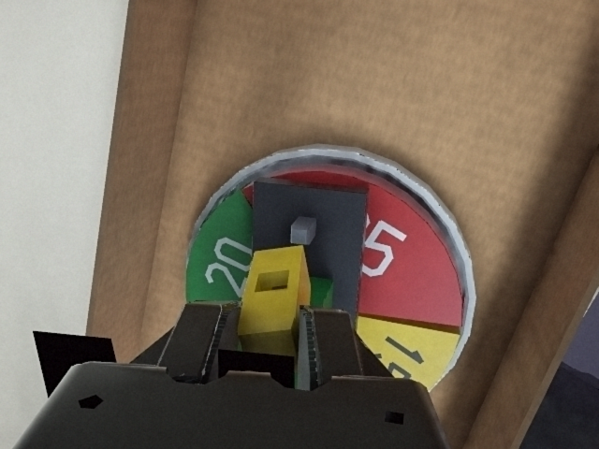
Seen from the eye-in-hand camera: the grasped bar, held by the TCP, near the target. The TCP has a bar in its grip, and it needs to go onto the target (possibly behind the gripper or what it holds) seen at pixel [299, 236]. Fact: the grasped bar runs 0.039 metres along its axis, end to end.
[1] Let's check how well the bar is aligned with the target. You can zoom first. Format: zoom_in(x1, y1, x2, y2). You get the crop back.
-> zoom_in(200, 230, 350, 380)
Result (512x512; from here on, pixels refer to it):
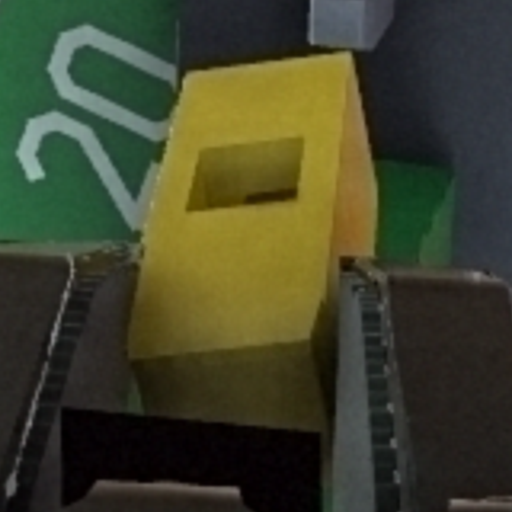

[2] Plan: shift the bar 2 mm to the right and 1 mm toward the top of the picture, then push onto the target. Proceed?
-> Not yet. That move goes the wrong way. Tilt the bar's back end 10° to the left and 7° toward the top of the picture, pivoting on its leading end. Roll it 11° clockwise, as seen from its back end. Shift the bar 2 mm to the left and 1 mm toward the top of the picture. Then slide it straight on.

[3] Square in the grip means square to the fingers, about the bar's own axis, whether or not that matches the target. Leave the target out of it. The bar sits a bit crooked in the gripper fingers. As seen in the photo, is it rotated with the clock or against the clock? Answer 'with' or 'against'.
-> against

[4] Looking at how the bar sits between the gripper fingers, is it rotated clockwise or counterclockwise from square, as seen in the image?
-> Counterclockwise

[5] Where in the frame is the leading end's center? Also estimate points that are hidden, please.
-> [283, 134]

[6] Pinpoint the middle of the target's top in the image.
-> [337, 23]

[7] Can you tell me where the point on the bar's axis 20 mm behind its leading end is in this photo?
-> [262, 265]

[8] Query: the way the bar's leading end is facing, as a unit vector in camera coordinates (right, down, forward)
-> [0.05, -0.42, 0.91]

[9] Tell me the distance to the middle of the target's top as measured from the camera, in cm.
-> 18.6 cm

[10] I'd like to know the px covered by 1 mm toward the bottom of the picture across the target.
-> 9.8

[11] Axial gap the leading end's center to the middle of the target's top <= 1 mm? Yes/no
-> No
